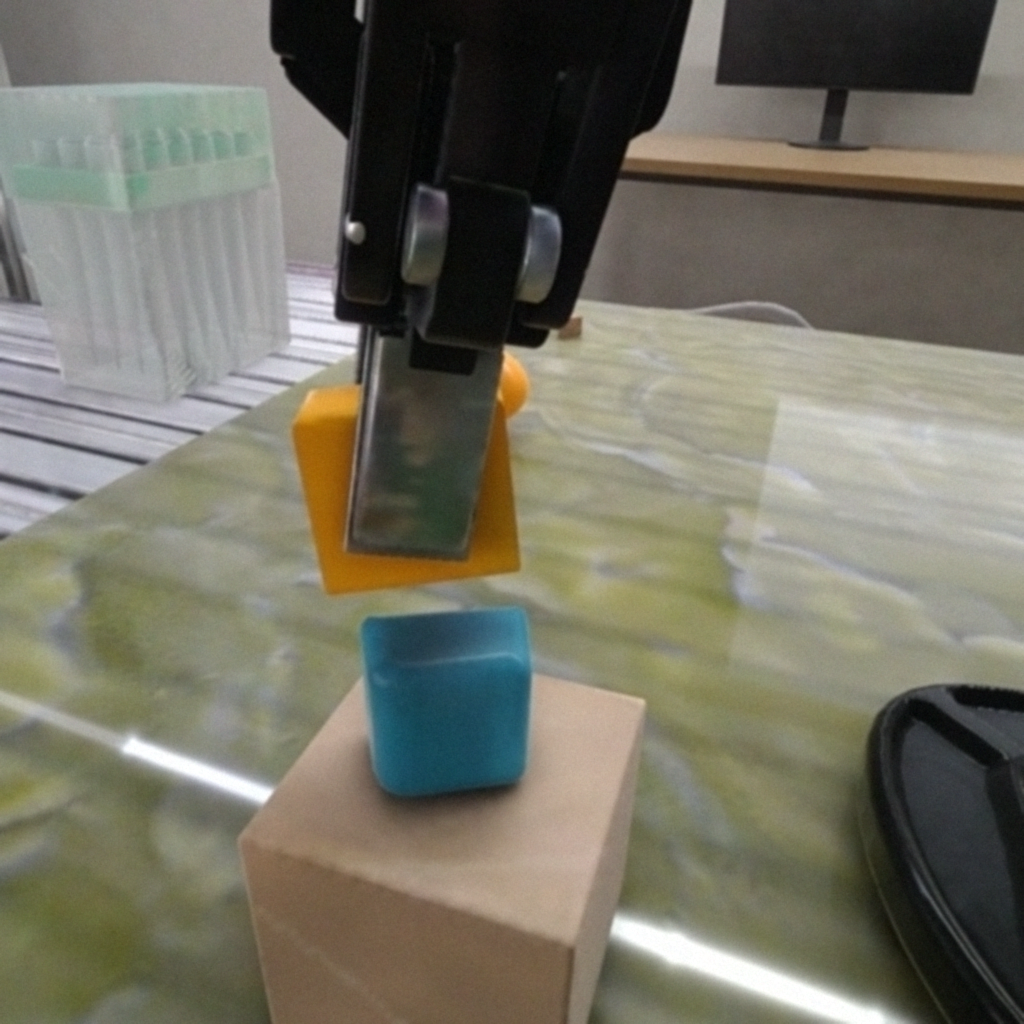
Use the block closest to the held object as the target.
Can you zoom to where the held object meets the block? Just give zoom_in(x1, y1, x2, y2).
zoom_in(220, 470, 560, 810)
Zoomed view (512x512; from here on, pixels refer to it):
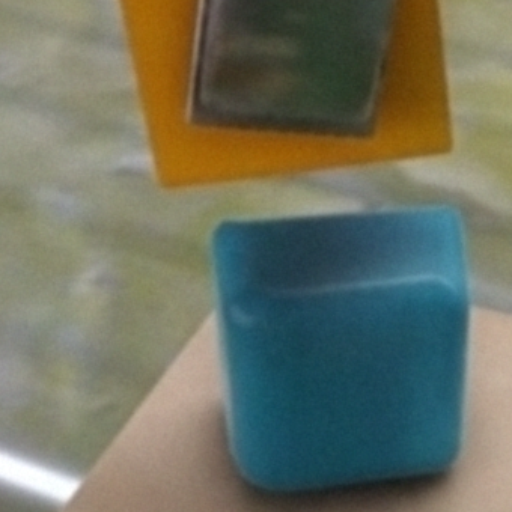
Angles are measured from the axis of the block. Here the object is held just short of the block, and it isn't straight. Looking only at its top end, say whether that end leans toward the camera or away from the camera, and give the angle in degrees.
Away from the camera, 6°
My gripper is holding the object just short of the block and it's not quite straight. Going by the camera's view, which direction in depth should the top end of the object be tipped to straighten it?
Toward the camera
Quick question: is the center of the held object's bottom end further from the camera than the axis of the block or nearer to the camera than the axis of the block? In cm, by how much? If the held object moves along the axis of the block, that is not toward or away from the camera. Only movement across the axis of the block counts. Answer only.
0.76 cm further
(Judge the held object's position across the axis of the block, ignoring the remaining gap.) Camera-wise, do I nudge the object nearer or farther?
nearer
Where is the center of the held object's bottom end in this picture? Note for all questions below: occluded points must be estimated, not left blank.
(309, 139)
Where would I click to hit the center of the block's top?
(344, 251)
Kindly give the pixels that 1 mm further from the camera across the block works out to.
5.2
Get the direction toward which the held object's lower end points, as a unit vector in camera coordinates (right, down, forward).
[0.10, 0.91, 0.40]
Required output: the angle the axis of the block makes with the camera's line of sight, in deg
53
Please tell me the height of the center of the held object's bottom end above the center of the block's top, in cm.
1.09
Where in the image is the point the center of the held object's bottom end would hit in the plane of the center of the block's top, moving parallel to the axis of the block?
(311, 214)
